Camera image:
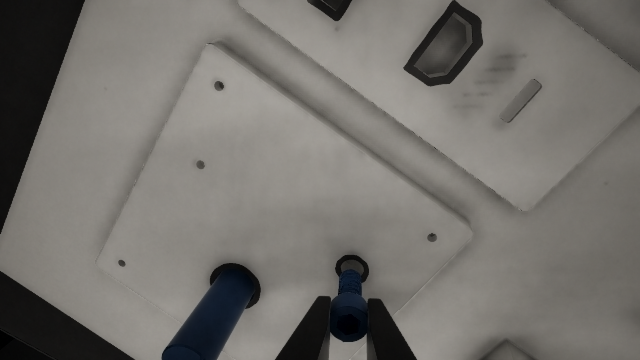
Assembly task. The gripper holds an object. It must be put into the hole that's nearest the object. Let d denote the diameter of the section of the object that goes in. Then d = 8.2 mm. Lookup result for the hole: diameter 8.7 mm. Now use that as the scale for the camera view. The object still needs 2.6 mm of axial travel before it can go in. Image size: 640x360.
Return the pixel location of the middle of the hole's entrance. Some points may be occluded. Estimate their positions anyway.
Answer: [352, 269]

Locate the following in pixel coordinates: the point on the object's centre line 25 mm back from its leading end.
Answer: [348, 317]

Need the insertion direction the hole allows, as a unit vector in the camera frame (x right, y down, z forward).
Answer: [0.18, -0.34, 0.93]

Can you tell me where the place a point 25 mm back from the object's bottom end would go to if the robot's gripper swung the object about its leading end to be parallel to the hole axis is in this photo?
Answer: [341, 323]

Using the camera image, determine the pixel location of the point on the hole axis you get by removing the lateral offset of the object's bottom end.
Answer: [351, 273]

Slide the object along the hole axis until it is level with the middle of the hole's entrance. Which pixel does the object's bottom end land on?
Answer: [351, 274]

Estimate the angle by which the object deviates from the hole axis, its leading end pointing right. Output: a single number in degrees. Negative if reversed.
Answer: -4

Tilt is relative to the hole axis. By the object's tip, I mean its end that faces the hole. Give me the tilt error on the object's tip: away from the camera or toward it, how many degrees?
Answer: Away from the camera, 6°

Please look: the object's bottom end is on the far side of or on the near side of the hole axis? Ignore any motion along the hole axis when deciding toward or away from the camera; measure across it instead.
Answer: Far side

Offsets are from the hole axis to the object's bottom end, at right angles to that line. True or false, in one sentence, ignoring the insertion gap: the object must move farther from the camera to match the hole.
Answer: False, it must not move farther from the camera.
